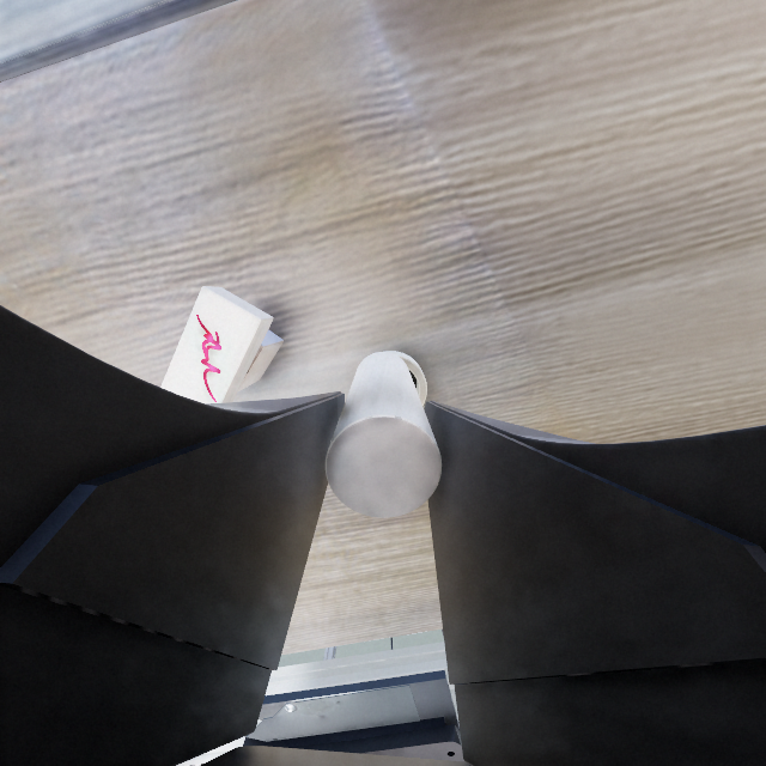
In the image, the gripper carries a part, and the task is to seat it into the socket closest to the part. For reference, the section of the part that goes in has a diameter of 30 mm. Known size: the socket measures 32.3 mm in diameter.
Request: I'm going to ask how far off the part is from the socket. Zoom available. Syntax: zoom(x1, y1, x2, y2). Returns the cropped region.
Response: zoom(310, 330, 500, 520)
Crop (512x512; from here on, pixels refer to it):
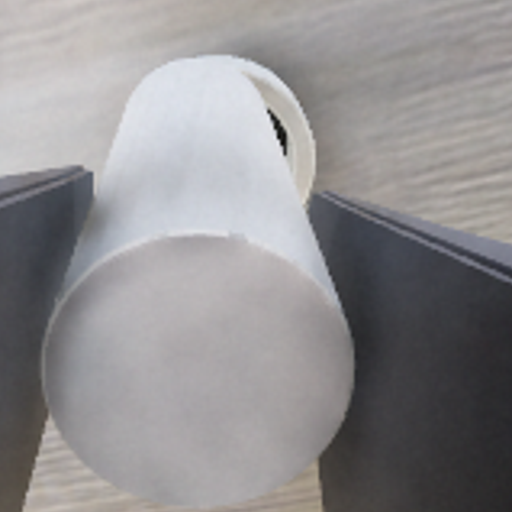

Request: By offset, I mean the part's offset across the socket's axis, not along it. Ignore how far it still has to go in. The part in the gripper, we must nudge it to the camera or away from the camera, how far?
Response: Away from the camera, 8.4 mm.

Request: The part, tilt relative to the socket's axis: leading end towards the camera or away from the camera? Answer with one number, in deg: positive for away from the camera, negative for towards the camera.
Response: -1

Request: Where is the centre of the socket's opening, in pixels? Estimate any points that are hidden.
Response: [216, 164]

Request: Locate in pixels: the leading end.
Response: [196, 130]

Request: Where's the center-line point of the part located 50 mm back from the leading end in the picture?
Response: [195, 220]

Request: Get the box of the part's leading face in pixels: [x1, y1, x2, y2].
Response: [123, 58, 268, 199]

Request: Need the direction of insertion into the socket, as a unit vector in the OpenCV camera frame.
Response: [0.02, -0.26, 0.96]

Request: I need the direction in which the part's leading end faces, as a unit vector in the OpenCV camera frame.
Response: [0.00, -0.27, 0.96]

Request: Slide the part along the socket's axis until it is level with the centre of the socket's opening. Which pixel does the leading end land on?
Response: [196, 125]
